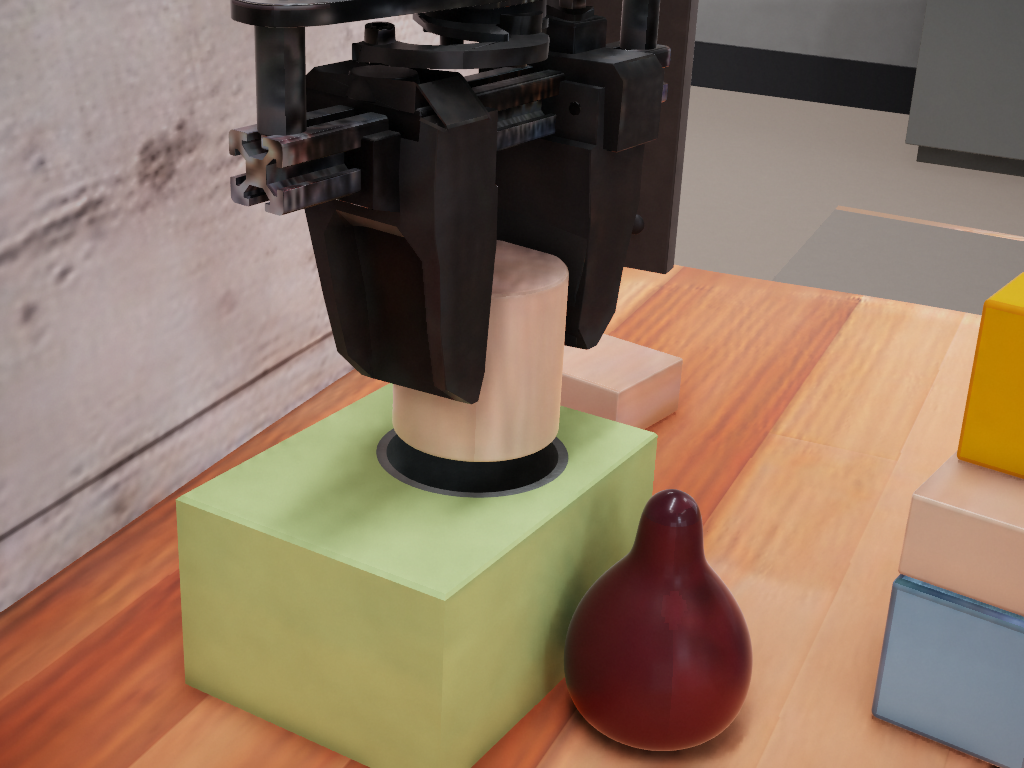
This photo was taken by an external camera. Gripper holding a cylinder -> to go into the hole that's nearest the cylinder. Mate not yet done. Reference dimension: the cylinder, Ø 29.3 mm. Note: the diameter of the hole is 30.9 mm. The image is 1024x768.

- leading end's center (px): (475, 426)
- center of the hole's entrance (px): (472, 452)
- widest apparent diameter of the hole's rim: 172 px
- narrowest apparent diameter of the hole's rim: 76 px
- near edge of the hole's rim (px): (471, 492)
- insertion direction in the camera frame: [-0.05, 0.92, 0.40]
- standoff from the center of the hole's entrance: 6 mm
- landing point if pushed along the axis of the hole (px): (474, 459)
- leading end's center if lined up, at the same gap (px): (473, 419)

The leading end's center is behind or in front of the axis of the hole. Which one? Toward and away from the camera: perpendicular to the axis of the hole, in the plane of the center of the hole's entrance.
in front

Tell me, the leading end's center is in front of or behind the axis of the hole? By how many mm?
in front, 3 mm

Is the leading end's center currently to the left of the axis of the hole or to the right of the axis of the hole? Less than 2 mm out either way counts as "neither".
neither

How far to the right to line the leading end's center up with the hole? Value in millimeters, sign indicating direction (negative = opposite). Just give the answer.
0
